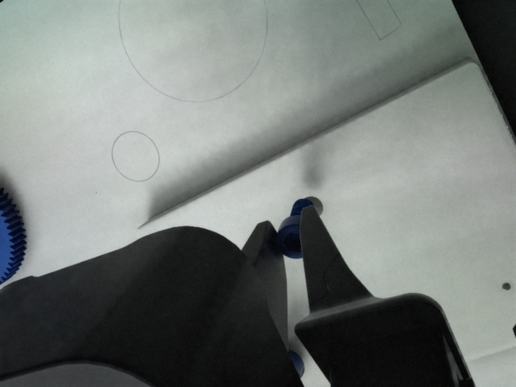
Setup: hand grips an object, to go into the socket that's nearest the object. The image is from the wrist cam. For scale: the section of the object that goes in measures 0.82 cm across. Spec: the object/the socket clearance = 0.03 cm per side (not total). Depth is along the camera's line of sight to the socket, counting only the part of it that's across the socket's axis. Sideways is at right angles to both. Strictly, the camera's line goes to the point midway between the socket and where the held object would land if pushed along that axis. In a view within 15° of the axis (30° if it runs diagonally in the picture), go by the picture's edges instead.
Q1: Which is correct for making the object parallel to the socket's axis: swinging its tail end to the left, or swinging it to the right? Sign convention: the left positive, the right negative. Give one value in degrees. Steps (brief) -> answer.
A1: Leading end at (303, 208)
20 mm back along its center line: (297, 230)
If it were straight, that would be at (294, 226)
The difference has a component of 5.0 px to the right
At about 2.94 px/mm, that's 5.0 / 2.94 = 1.7 mm
Its tail end leans asin(1.7 / 20) = 5° that way, so its leading end points to the left
Answer: 5
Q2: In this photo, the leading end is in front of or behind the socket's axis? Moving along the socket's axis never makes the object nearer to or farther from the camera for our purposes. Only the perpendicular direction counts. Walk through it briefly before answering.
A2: Leading end at (303, 208), socket at (311, 207)
Gap along the axis ≈ 8.3 mm
Pushed straight in, it lands at (307, 201)
Its miss has a component of 3.8 px toward the viewer
Scale that way ≈ 2.42 px/mm
Offset = 3.8 / 2.42 = 1.6 mm
Answer: In front
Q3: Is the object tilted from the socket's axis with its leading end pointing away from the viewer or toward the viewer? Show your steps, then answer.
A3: Leading end at (303, 208)
20 mm back along its center line: (297, 230)
If it were straight, that would be at (294, 226)
The difference has a component of 2.4 px away from the viewer
At about 2.7 px/mm, that's 2.4 / 2.7 = 0.9 mm
Its tail end leans asin(0.9 / 20) = 3° that way, so its leading end points toward the viewer
Answer: Toward
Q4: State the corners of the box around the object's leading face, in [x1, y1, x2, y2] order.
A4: [292, 198, 314, 218]
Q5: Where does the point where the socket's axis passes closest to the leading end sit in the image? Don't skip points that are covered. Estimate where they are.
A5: (307, 214)
